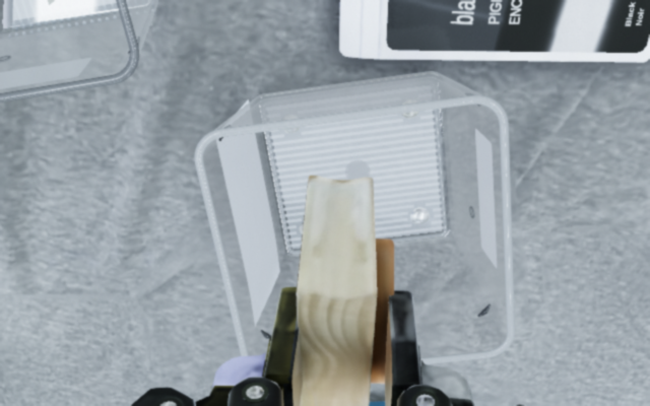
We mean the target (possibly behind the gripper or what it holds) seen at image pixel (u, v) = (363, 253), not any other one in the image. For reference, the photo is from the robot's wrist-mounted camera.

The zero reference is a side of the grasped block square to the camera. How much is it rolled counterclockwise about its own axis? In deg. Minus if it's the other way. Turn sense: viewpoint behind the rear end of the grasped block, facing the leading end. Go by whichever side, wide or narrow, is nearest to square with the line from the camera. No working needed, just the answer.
+1

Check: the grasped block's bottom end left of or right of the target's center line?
Left

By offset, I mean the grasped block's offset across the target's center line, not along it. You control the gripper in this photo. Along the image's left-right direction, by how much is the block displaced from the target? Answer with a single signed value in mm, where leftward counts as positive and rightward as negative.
+8.1 mm

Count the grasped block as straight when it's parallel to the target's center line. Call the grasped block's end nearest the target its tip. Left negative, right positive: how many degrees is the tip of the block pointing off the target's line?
2°

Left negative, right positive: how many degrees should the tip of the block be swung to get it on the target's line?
-2°

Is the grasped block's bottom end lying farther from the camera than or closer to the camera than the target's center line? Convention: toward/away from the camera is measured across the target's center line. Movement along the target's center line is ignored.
Closer

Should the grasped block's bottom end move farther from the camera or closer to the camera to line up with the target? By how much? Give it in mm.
11.2 mm farther

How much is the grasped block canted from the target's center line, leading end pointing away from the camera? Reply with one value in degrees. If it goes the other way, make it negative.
-12

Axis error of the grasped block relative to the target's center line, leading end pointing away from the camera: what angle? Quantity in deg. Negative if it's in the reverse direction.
-12

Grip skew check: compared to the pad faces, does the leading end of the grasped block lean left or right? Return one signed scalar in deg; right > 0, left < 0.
-1
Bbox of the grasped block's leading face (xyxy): [308, 173, 373, 295]
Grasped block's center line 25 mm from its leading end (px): (336, 293)
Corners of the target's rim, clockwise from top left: (196, 140), (500, 100), (509, 351), (252, 378)
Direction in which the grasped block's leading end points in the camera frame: [0.04, -0.60, 0.80]
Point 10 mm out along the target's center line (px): (365, 268)

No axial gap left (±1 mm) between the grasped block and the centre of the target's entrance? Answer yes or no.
No
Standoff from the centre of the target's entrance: 10.0 mm
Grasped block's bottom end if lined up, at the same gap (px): (365, 268)
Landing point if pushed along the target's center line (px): (338, 225)
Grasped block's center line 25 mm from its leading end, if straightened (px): (339, 279)
